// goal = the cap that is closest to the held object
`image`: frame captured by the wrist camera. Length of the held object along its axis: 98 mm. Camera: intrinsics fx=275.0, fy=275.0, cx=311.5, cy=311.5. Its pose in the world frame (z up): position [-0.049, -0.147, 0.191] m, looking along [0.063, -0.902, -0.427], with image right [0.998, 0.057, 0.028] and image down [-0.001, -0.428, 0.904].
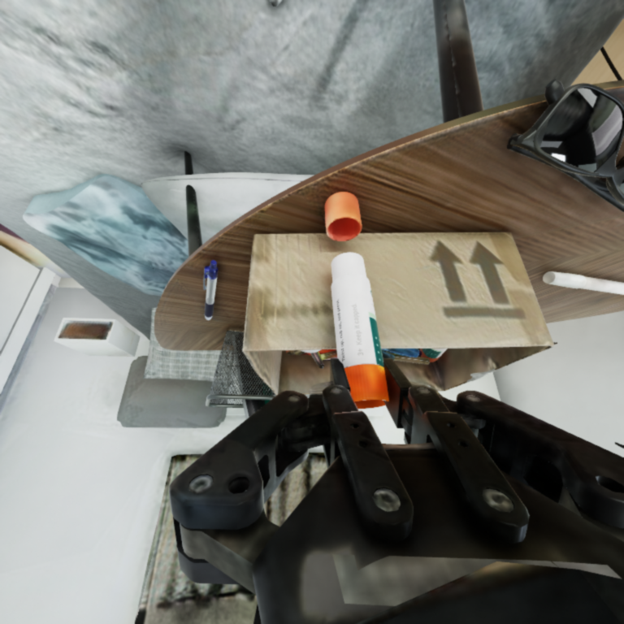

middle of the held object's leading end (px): (347, 263)
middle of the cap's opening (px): (343, 229)
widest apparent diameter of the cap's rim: 33 px
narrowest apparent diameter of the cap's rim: 22 px
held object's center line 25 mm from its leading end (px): (351, 292)
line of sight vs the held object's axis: 51°
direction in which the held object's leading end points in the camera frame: [-0.04, -0.87, 0.49]
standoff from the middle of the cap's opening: 24.7 mm
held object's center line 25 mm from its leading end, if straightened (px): (350, 293)
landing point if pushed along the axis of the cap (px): (344, 236)
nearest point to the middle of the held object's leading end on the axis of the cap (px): (346, 257)
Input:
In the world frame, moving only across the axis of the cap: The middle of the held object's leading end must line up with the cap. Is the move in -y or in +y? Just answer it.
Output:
+y
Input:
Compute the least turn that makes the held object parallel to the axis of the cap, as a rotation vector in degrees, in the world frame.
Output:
[4, -1, 0]
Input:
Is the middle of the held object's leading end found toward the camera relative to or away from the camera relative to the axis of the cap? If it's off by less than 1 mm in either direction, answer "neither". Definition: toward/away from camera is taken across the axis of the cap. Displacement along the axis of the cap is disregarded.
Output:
away
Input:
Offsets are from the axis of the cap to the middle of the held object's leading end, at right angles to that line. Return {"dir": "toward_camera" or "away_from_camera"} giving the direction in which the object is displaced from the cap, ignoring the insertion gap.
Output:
{"dir": "away_from_camera"}
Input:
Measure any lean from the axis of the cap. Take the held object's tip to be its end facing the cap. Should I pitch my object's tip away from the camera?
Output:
No.
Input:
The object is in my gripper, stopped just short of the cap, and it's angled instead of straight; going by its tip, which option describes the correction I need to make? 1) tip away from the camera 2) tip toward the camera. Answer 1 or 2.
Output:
2
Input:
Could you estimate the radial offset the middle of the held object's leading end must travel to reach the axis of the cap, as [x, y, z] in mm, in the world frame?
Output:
[-1.8, 7.2, 0.0]
